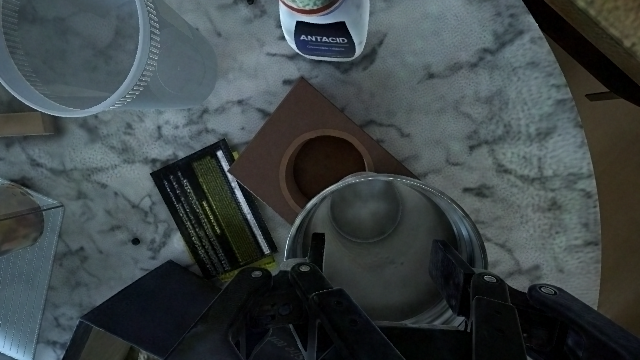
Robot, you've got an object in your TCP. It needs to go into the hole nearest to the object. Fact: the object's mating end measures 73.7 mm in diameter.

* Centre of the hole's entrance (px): [326, 177]
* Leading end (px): [365, 206]
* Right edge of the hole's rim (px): [369, 177]
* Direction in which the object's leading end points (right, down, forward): [0.08, -0.18, 0.98]
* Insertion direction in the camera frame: [0.09, -0.17, 0.98]
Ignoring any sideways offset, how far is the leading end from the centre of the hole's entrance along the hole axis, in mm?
Unclear when looking along the axis: about 0 to 7 mm. A side view would settle it.
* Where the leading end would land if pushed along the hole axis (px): [365, 206]
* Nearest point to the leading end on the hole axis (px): [326, 177]
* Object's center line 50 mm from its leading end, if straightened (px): [369, 224]
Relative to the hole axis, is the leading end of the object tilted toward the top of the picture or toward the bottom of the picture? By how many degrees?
0 degrees
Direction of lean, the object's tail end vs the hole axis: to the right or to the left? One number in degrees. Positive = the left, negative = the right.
-1
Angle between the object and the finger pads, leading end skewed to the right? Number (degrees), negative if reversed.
3
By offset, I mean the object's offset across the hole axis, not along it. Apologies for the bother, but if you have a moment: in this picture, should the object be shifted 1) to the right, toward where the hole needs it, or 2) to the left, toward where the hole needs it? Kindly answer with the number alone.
2
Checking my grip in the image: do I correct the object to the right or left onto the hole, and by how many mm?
Left, 34.9 mm
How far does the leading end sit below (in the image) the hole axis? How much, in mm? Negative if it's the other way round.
26.1
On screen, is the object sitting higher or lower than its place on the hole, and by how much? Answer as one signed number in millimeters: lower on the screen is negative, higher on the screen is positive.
-26.1 mm
